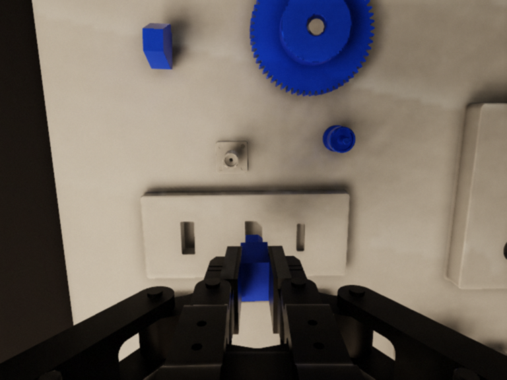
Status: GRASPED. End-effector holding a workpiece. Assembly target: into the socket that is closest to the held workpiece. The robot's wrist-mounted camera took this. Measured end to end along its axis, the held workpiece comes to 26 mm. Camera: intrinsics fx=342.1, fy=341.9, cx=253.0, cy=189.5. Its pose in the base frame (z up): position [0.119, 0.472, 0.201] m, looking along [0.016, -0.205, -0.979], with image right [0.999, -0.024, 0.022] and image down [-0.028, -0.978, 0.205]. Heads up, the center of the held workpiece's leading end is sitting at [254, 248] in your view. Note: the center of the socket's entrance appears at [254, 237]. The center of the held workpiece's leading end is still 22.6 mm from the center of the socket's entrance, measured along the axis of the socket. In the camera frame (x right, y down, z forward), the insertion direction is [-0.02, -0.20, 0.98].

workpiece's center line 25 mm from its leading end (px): [255, 281]
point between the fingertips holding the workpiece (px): [254, 272]
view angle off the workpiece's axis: 34°
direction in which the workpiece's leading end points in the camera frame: [-0.01, -0.42, 0.91]
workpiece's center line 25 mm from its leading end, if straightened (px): [255, 270]
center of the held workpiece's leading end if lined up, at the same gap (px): [255, 252]
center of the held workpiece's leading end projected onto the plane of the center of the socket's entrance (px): [253, 233]
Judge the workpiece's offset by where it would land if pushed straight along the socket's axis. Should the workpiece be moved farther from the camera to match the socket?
Yes
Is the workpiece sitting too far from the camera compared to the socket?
No
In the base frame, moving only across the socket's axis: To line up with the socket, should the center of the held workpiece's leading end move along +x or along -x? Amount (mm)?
+x, 0.3 mm
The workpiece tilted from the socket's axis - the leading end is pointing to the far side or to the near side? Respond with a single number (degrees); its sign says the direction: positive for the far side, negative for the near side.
-13
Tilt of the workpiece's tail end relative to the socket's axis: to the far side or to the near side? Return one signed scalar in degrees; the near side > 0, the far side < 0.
-13
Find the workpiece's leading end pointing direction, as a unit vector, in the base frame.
[0.02, 0.22, -0.98]
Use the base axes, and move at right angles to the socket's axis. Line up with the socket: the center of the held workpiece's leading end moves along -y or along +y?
-y
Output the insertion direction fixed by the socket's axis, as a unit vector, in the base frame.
[0.00, 0.00, -1.00]
